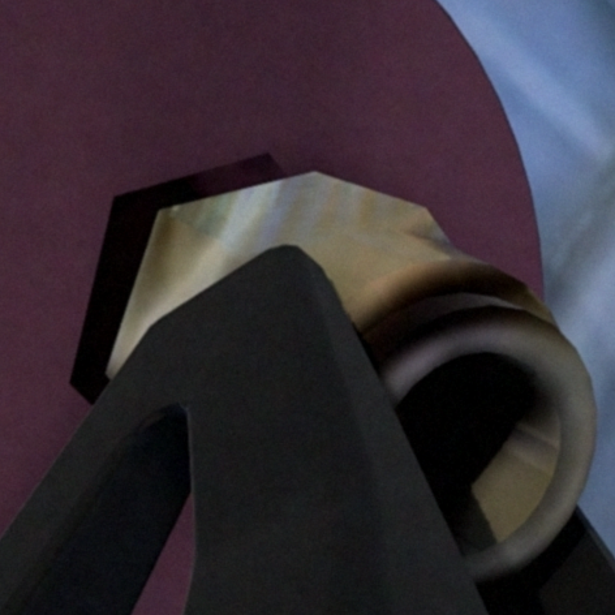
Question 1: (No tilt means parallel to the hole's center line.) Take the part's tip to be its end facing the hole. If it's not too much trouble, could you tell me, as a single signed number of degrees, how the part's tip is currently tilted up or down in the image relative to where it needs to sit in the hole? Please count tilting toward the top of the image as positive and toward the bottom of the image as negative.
+12°

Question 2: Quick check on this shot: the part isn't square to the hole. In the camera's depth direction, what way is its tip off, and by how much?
Away from the camera, 7°

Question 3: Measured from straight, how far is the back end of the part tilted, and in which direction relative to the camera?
7°, toward the camera
